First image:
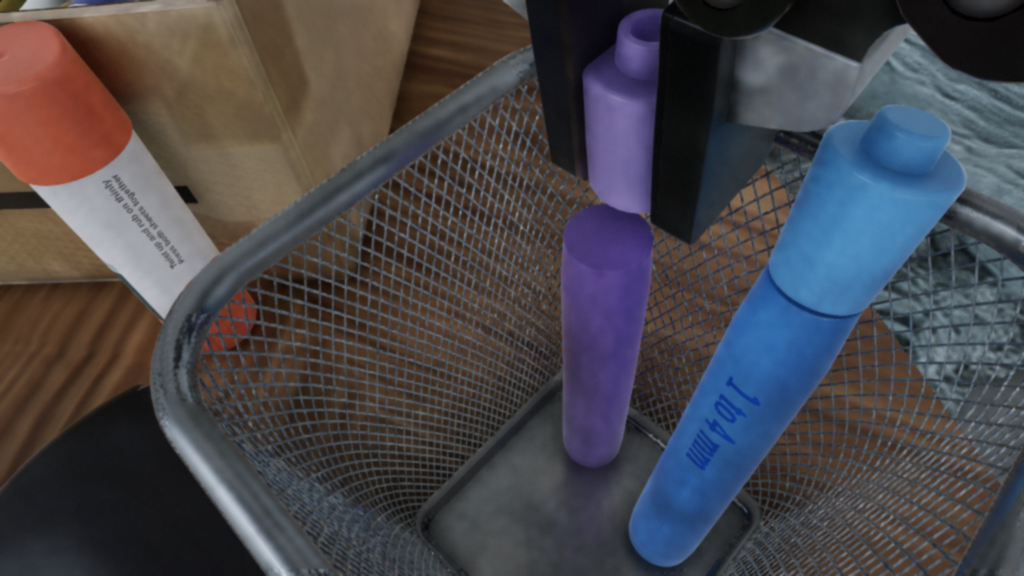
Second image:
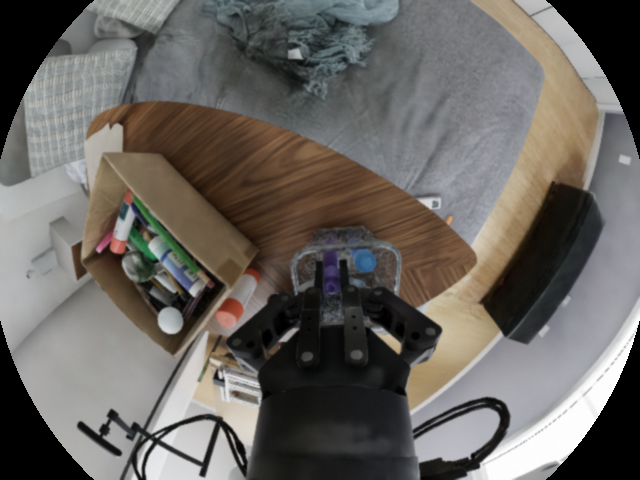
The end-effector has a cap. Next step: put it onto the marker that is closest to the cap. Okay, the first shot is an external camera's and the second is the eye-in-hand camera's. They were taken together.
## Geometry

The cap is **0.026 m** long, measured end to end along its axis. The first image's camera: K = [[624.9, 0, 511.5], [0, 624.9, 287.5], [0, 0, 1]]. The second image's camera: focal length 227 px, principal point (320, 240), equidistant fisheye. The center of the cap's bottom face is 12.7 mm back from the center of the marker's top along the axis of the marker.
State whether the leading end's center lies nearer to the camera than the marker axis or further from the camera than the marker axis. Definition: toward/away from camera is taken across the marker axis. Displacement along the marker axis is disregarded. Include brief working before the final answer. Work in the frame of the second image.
The second image: leading end at (332, 272), marker at (329, 269)
The first image: leading end at (638, 178), marker at (608, 236)
Let g be the gap along the axis, d the offset away from the second image's camera, and s the offset to the right in the second image
s ≈ 2.1 mm
In the second image it looks 2.7 mm out along the axis: 0.46 g + 0.89 d - 0.01 s = 2.7
In the first image it looks 9.4 mm out along the axis: 0.65 g - 0.61 d - 0.46 s = 9.4
Solving: g = 12.7 mm, d = -3.5 mm
Final answer: Nearer
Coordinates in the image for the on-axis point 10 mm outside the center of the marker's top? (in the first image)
(612, 195)
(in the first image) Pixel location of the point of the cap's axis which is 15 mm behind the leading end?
(647, 100)
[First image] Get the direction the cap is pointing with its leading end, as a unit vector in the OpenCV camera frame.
[0.08, 0.58, 0.81]
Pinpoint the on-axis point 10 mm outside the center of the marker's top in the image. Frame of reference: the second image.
(329, 274)
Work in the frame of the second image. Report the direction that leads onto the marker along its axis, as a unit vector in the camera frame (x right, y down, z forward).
[0.04, -0.34, 0.94]
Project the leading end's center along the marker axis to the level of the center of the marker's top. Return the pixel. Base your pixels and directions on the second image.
(331, 266)
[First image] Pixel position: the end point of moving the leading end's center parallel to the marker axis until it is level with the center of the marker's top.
(630, 231)
